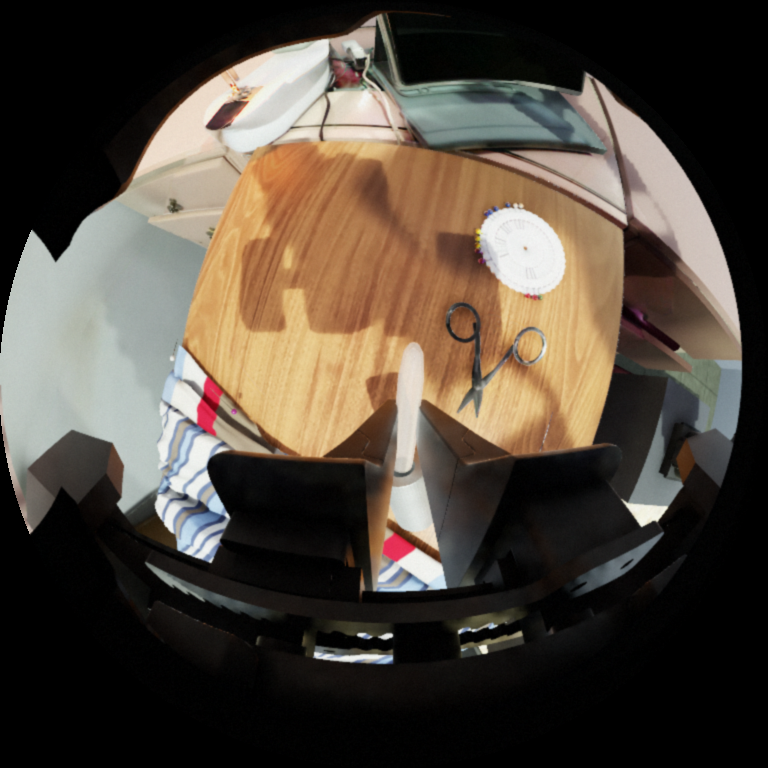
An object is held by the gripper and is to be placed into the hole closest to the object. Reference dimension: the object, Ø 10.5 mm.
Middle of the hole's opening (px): (401, 466)
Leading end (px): (401, 463)
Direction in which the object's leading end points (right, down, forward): [-0.01, 0.77, 0.64]
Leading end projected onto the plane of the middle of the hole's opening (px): (402, 466)
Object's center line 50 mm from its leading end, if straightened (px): (375, 377)

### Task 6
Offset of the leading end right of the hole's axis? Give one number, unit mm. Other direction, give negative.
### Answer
0

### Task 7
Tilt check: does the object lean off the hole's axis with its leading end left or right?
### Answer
Left

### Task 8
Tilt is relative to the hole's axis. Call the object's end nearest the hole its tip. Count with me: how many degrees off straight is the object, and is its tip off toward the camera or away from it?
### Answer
12.4 degrees, away from the camera.
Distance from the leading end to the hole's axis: 0 mm
